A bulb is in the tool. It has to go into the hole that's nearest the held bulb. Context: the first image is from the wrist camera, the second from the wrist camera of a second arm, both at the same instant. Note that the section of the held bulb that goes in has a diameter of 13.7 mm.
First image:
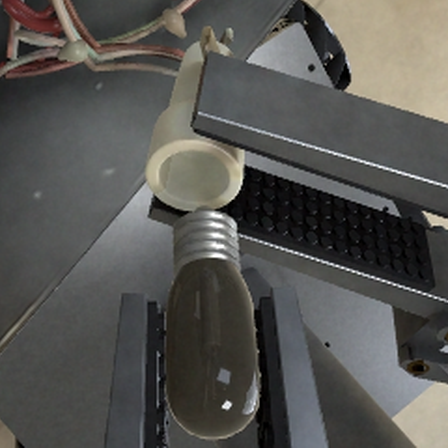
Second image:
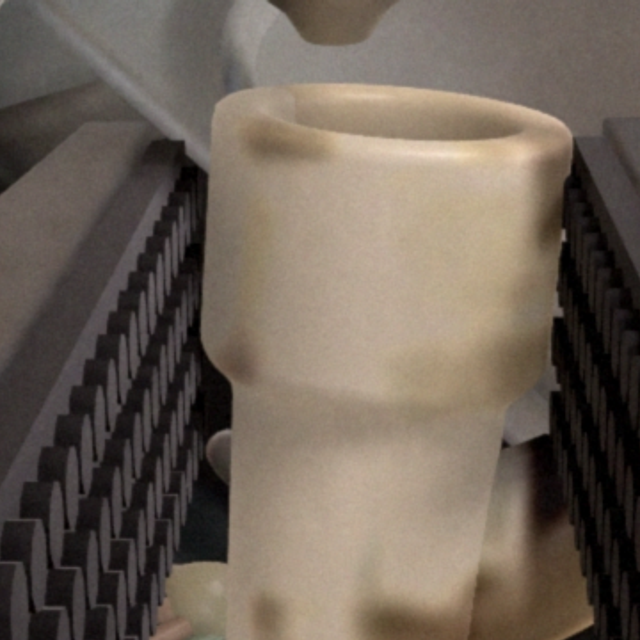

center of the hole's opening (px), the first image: [193, 178]
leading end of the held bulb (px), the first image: [203, 210]
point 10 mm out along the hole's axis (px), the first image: [188, 211]
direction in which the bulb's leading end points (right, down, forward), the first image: [-0.06, -0.68, 0.73]
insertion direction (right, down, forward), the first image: [0.06, -0.57, 0.82]
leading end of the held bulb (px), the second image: [335, 38]
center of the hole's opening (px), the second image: [393, 112]
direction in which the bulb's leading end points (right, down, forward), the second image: [0.03, 0.87, 0.50]
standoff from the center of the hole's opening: 4.6 mm
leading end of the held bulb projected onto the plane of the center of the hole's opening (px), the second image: [329, 120]
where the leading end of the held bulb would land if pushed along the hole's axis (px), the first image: [205, 195]
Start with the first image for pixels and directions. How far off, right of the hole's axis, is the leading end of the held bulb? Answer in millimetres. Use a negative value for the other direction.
3.1
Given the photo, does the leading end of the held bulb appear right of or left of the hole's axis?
right
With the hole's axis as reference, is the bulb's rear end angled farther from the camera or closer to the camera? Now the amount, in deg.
7.2° farther
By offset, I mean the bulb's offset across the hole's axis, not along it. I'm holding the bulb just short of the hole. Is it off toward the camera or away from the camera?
It's off away from the camera.
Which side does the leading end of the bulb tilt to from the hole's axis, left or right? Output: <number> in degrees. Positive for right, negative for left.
-7.7
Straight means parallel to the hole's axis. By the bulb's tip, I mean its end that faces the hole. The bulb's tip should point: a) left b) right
b
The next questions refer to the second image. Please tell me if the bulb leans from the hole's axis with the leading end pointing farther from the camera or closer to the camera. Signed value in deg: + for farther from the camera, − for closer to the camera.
9.3
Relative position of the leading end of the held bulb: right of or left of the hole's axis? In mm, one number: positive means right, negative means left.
-3.7
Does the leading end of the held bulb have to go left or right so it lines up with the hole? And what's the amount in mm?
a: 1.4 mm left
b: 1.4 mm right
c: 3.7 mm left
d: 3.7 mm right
d
